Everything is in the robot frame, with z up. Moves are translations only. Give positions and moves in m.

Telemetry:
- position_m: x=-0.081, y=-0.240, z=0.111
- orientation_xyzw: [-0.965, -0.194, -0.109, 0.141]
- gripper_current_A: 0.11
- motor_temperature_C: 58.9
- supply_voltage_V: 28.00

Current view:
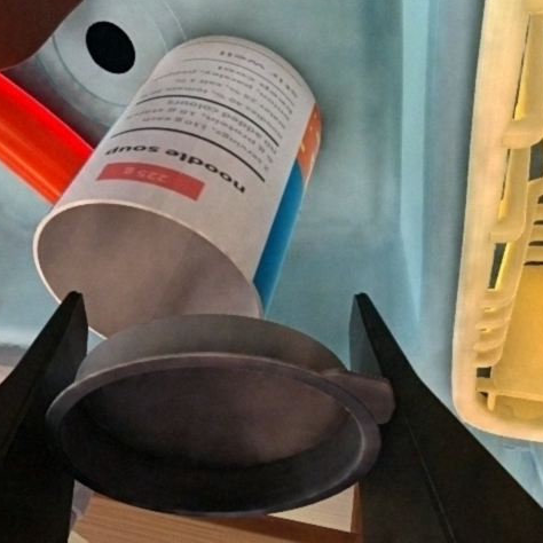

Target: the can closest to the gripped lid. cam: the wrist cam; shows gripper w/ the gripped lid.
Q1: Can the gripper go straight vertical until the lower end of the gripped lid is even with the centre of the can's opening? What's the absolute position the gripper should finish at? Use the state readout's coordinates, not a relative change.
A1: x=-0.081, y=-0.240, z=0.086
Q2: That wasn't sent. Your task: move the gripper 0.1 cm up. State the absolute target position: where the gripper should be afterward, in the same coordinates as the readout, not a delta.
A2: x=-0.081, y=-0.240, z=0.112
